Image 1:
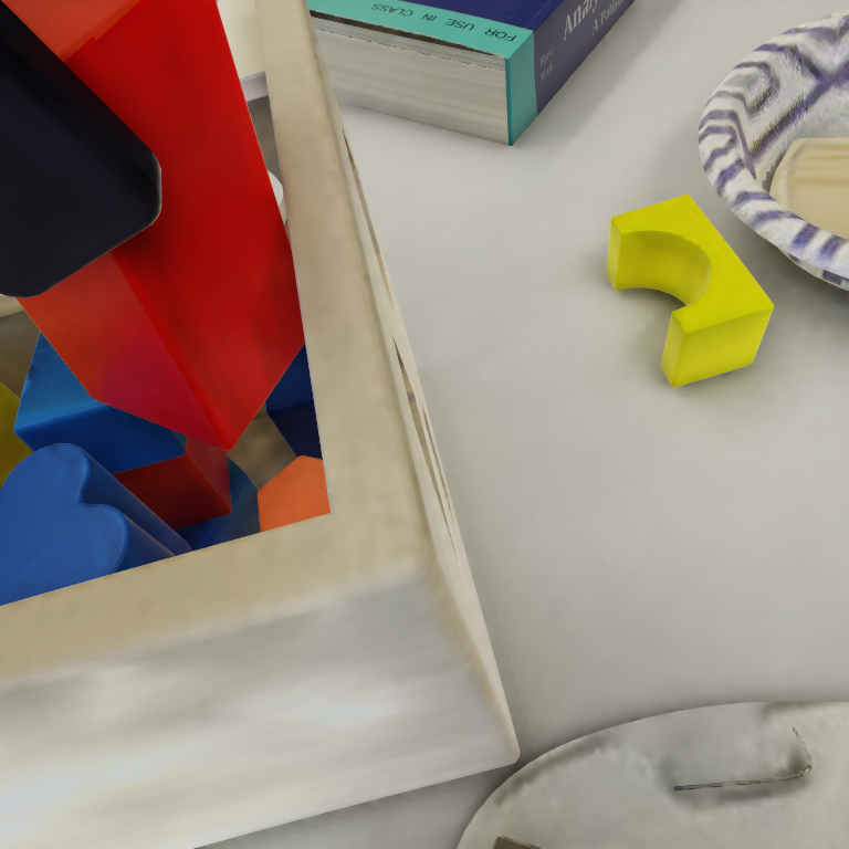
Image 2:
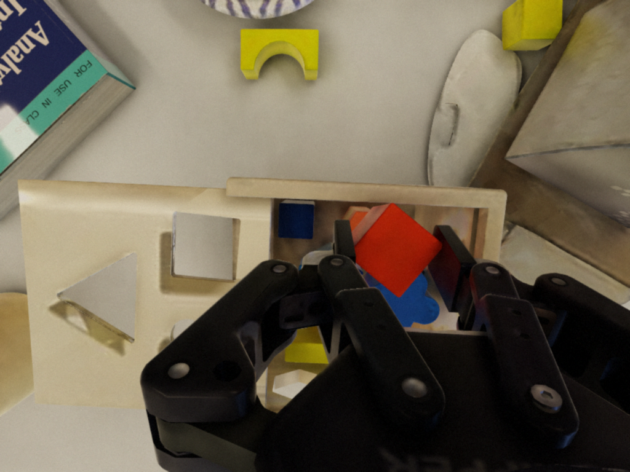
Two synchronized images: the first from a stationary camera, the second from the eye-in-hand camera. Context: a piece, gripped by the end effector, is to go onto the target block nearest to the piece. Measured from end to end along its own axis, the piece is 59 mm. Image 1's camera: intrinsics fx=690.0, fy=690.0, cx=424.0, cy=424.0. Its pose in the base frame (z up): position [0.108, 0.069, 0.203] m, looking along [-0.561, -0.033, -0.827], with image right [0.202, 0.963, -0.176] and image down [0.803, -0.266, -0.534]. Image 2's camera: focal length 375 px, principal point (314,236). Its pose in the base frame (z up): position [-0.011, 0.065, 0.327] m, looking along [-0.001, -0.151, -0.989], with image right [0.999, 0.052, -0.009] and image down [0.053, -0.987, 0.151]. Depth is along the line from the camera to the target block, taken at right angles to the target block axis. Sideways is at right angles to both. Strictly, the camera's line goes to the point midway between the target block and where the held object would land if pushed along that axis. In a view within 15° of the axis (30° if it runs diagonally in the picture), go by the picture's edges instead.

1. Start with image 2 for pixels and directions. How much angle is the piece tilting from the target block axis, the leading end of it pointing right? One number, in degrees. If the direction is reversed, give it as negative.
0
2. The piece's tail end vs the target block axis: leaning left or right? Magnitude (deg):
0°
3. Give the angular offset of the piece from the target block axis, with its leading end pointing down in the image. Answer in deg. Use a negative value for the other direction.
6
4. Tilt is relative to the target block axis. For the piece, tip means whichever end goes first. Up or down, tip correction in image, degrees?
Up 6°
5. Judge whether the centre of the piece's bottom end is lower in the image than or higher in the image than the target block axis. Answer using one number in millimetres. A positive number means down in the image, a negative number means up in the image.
-0.1
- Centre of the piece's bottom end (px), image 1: (207,362)
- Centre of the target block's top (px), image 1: (306,501)
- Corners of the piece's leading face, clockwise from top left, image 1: (188,286), (321,327), (231,455), (89,400)
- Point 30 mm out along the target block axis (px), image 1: (259,436)
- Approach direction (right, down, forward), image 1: [0.18, 0.53, 0.83]
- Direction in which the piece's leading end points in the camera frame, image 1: [0.08, 0.56, 0.82]
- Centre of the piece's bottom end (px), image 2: (376,241)
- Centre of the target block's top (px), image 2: (365,228)
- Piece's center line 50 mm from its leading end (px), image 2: (393,248)
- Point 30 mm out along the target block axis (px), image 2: (370,235)
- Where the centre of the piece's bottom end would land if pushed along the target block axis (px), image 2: (364,228)
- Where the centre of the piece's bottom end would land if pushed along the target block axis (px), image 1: (306,500)
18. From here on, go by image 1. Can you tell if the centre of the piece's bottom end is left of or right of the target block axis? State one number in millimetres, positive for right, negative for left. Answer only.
0.2
